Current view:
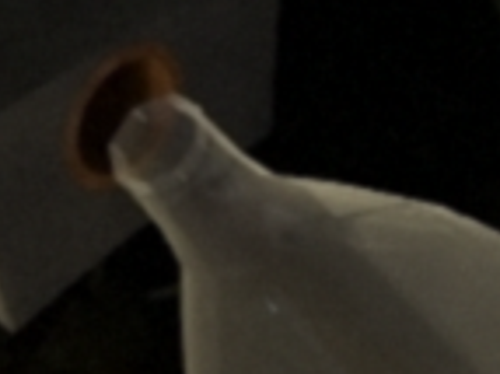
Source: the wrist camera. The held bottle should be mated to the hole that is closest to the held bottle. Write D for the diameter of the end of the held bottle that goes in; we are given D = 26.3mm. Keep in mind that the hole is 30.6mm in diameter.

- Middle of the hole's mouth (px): (126, 117)
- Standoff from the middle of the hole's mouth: 9.3 mm
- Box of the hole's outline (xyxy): [76, 58, 172, 175]
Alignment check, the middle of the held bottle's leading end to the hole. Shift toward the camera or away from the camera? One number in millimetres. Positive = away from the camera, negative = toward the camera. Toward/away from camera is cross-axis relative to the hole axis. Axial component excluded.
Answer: -3.0
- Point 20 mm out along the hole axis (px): (184, 151)
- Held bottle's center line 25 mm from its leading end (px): (208, 197)
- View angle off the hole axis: 51°
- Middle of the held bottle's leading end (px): (156, 141)
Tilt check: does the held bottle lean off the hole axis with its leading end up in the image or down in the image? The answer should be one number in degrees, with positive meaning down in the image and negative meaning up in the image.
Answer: -11
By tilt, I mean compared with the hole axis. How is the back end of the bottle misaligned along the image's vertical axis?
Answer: Tilted down
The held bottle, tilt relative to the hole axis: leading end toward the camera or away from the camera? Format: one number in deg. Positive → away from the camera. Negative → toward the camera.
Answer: 12
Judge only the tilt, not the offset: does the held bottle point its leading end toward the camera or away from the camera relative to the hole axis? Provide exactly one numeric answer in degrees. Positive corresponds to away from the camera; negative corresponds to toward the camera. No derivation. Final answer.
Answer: 12
